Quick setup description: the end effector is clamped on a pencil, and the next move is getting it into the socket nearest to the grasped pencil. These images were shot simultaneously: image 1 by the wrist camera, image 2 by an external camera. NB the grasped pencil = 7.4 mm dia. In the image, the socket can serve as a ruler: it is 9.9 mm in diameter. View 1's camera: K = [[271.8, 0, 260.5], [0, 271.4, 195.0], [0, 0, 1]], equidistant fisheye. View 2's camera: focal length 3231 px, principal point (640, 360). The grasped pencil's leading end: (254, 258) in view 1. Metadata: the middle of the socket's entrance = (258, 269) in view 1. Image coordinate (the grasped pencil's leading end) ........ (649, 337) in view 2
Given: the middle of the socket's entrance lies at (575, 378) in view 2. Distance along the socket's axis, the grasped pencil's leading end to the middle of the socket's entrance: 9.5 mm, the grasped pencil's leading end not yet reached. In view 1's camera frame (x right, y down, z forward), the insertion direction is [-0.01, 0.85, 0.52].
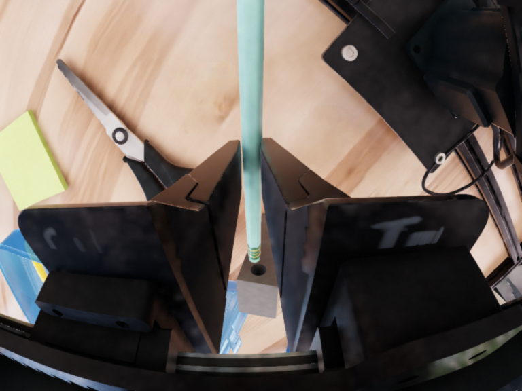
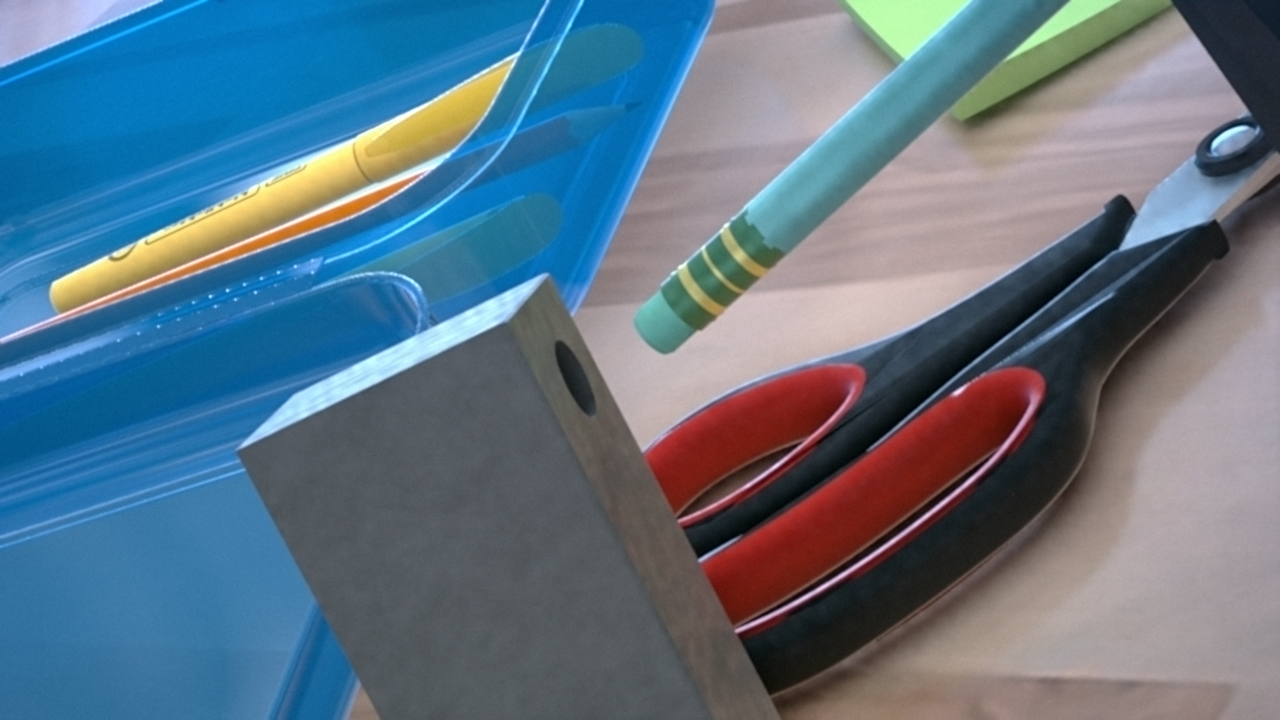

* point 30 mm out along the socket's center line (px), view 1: (258, 233)
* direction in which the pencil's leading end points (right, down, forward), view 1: [-0.01, 0.66, 0.75]
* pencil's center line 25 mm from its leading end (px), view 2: (803, 197)
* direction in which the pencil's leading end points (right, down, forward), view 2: [-0.70, 0.63, 0.34]
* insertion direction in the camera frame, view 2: [-0.88, 0.41, 0.25]
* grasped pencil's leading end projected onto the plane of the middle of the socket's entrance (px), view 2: (578, 371)
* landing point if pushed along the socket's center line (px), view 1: (254, 269)
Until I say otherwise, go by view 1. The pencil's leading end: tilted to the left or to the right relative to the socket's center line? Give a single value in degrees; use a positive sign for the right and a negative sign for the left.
0.1
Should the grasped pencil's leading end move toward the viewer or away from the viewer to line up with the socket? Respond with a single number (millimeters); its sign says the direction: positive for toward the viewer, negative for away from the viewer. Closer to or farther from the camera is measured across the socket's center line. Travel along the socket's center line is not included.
0.3
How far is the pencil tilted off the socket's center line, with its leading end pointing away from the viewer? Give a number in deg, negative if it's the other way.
17.0
